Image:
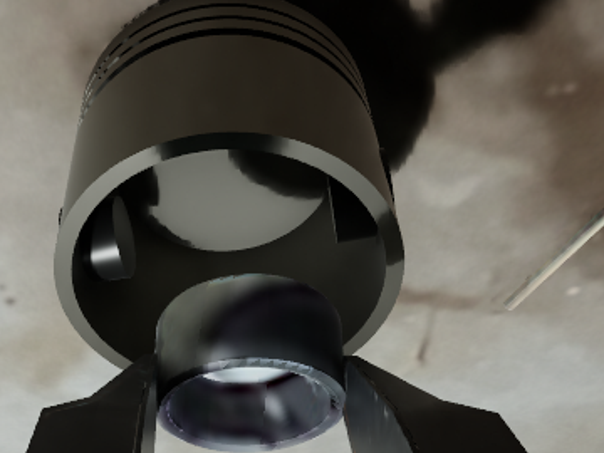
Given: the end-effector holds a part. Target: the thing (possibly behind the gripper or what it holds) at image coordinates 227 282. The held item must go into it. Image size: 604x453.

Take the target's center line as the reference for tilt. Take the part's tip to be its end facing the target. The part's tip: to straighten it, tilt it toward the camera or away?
Away, by 11°.
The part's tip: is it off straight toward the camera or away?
Toward, by 11°.
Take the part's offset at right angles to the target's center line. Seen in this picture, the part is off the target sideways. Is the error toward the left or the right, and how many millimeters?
Toward the right, 3 mm
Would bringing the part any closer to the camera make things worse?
Yes
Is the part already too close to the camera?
Yes
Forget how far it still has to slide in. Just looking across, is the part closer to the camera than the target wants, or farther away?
closer
